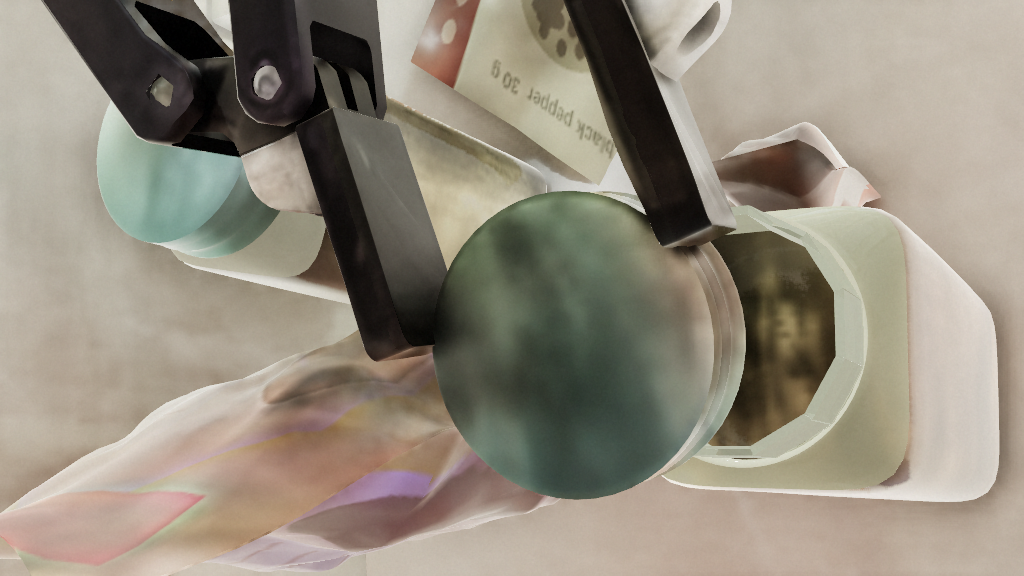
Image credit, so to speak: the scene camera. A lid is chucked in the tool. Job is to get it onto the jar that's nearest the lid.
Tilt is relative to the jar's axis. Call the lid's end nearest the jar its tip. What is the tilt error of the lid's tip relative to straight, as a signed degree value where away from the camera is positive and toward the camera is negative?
+7°
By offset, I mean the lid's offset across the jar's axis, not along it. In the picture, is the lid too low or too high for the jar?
It's too low in the picture.
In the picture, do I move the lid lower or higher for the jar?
Move it higher in the picture.
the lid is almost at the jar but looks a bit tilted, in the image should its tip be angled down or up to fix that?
its tip should be angled down.
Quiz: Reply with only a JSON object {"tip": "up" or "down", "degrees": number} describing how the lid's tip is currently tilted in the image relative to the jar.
{"tip": "up", "degrees": 8}
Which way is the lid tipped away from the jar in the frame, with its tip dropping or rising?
rising
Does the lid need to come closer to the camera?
Yes.
